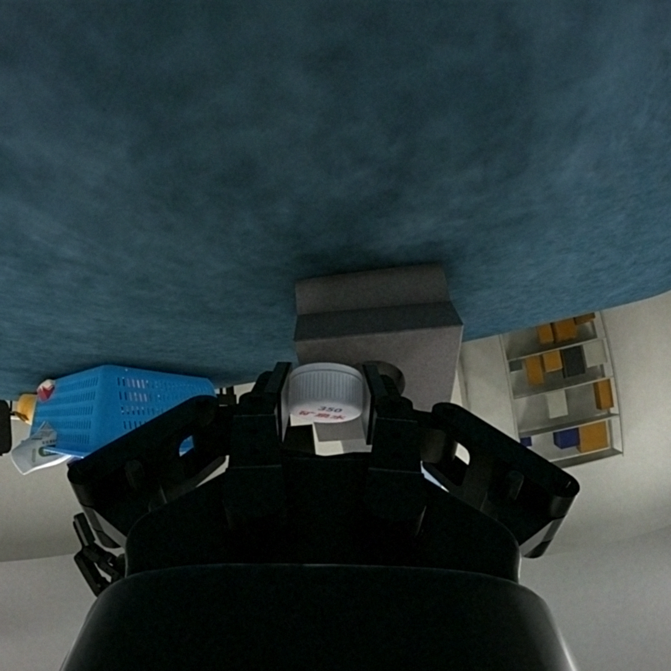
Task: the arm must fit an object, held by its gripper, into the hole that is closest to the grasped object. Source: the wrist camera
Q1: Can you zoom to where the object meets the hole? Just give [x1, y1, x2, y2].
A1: [170, 180, 500, 510]
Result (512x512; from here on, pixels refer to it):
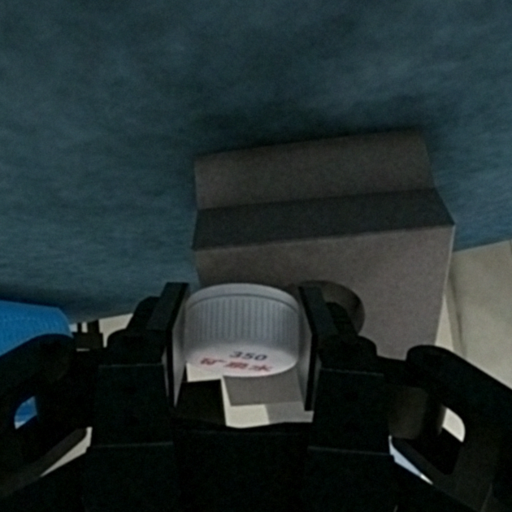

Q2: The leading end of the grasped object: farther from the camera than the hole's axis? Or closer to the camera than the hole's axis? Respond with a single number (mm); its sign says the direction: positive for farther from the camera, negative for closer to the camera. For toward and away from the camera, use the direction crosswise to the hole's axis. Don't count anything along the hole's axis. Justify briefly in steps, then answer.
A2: Leading end at (242,307), hole at (310,321)
Gap along the axis ≈ 15.8 mm
Pushed straight in, it lands at (243,272)
Its miss has a component of 52.7 px closer to the camera
Scale that way ≈ 2.19 px/mm
Offset = 52.7 / 2.19 = 24.1 mm
So: -24.1

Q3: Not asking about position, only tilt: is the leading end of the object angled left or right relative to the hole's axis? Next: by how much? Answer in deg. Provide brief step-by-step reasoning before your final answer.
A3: Leading end at (242,307)
10 mm back along its center line: (241,339)
If it were straight, that would be at (241,332)
The difference has a component of 1.5 px left
At about 3.52 px/mm, that's 1.5 / 3.52 = 0.4 mm
Its back end leans asin(0.4 / 10) = 2° that way, so its leading end points right
So: right, 2°

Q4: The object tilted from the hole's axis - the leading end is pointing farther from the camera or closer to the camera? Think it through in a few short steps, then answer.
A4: Leading end at (242,307)
10 mm back along its center line: (241,339)
If it were straight, that would be at (241,332)
The difference has a component of 9.3 px farther from the camera
At about 2.4 px/mm, that's 9.3 / 2.4 = 3.9 mm
Its back end leans asin(3.9 / 10) = 23° that way, so its leading end points closer to the camera
So: closer

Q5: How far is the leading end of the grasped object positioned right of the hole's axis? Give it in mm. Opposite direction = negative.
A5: -21.5
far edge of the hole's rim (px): (310,357)
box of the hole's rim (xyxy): [255, 280, 365, 357]
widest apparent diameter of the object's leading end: 111 px
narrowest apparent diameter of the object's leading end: 44 px
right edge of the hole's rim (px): (365,317)
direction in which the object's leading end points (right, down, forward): [0.01, -0.86, 0.51]
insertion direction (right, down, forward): [-0.01, -0.60, 0.80]
